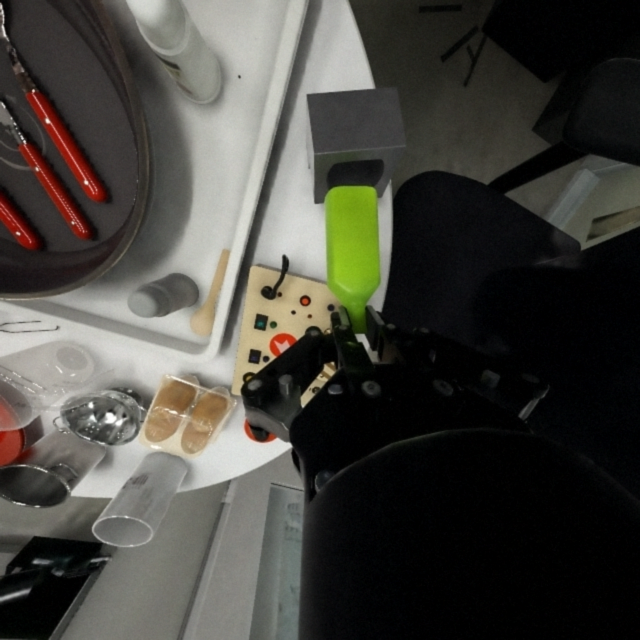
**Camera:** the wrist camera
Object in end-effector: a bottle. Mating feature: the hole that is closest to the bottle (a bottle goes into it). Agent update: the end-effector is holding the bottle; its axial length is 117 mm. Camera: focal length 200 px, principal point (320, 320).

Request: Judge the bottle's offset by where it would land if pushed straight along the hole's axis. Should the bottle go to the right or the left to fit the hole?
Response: It should go to the right.
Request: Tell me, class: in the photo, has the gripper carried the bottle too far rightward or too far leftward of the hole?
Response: It has carried it too far leftward.
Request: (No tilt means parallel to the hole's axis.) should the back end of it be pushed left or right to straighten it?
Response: right
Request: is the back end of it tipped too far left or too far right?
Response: left
